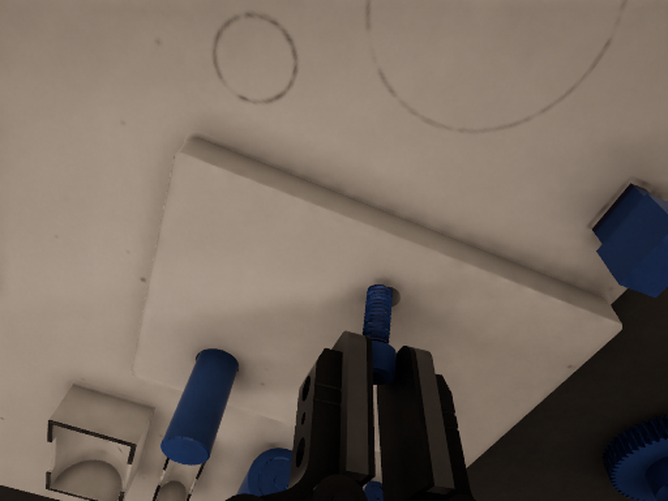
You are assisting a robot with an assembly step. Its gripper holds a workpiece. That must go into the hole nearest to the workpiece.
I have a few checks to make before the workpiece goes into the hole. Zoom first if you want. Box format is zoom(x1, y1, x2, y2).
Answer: zoom(290, 210, 450, 370)
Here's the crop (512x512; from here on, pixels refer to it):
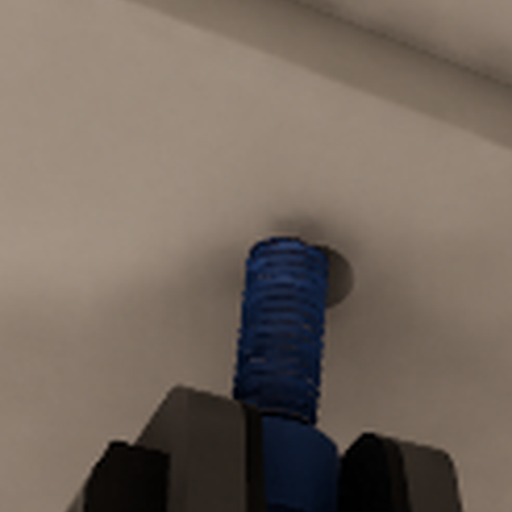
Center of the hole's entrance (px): (309, 279)
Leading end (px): (288, 256)
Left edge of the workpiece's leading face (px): (246, 254)
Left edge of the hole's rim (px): (266, 279)
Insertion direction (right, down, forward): [0.08, -0.57, 0.82]
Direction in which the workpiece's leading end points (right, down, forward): [0.14, -0.79, 0.60]
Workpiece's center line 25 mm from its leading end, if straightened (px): (289, 446)
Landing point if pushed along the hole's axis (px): (288, 237)
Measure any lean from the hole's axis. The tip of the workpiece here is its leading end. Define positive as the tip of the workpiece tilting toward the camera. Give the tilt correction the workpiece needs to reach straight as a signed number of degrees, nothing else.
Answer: -17
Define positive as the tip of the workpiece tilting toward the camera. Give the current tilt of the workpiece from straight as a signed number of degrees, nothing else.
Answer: 17
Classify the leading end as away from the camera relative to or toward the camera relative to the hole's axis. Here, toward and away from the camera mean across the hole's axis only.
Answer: Toward
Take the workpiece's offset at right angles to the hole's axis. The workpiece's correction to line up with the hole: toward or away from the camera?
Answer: Away
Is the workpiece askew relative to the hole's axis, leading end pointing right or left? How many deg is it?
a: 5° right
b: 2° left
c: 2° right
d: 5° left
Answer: a
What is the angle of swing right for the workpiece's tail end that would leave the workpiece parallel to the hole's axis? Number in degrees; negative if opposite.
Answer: 5
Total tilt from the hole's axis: 18°
